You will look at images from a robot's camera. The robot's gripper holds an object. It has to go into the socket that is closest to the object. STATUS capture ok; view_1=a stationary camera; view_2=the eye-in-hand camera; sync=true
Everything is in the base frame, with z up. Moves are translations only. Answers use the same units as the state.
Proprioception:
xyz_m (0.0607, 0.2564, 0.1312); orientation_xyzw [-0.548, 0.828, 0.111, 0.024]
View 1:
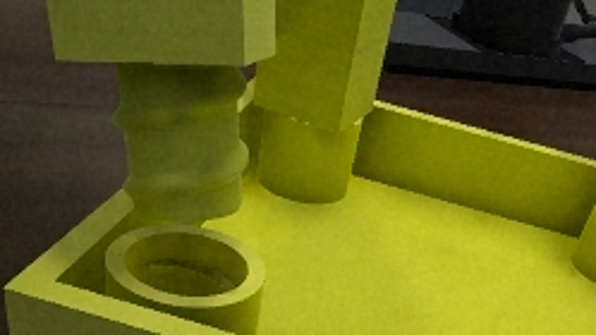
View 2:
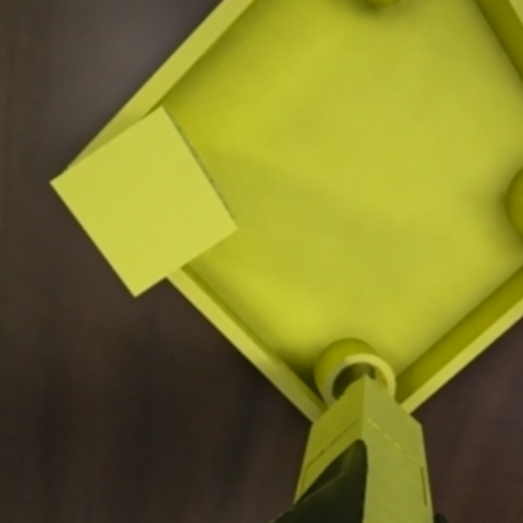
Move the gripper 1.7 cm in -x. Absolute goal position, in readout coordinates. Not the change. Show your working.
Now at (0.0607, 0.2564, 0.1312)
Move by (-0.0170, 0.0000, 0.0000)
x: 0.0607 - 0.0170 = 0.0437
y: 0.2564 + 0.0000 = 0.2564
z: 0.1312 + 0.0000 = 0.1312
Answer: (0.0437, 0.2564, 0.1312)
